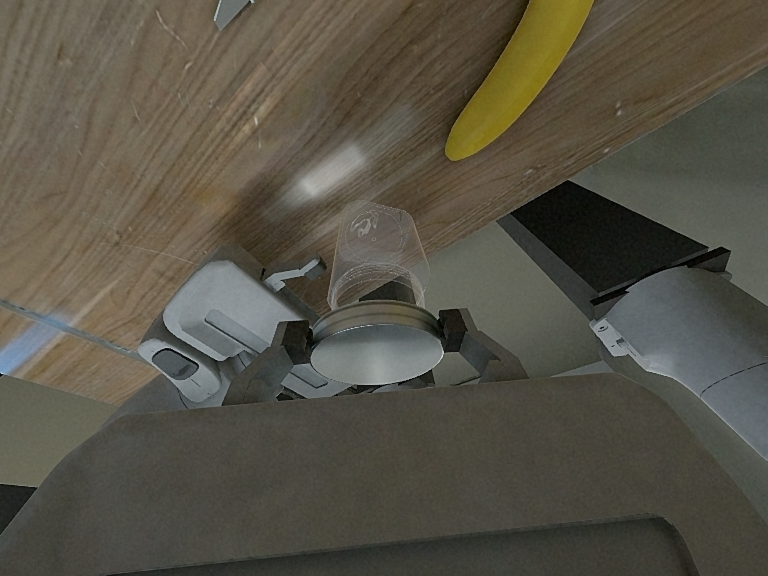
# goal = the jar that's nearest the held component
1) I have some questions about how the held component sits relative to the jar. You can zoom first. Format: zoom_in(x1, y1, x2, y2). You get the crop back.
zoom_in(240, 200, 500, 460)
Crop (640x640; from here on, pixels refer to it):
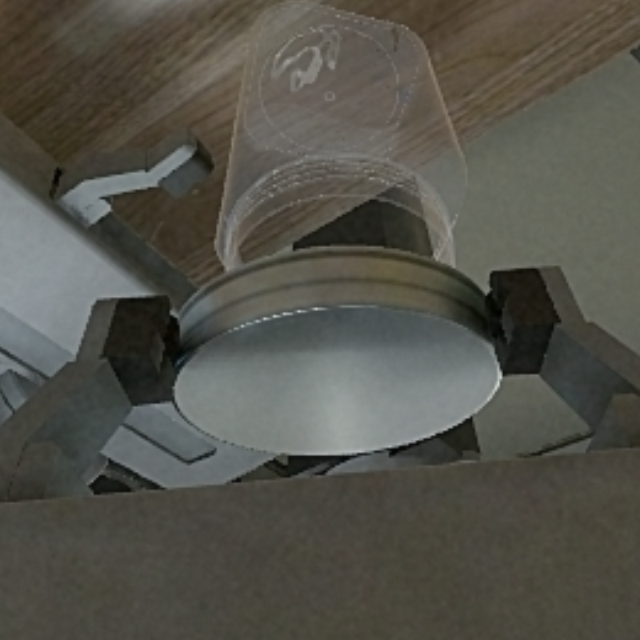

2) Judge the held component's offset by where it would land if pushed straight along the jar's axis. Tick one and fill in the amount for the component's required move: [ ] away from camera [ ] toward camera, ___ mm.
Away from camera, 16.5 mm

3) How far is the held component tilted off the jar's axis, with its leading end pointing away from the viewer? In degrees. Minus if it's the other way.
-8.0
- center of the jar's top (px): (342, 283)
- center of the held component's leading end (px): (335, 342)
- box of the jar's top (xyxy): [224, 193, 456, 354]
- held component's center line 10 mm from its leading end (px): (337, 377)
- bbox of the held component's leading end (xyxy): [172, 243, 493, 409]
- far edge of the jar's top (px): (345, 354)
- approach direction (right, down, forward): [-0.06, -0.65, 0.76]
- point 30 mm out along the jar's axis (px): (347, 358)
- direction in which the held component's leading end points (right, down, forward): [-0.07, -0.75, 0.66]
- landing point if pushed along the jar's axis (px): (331, 248)
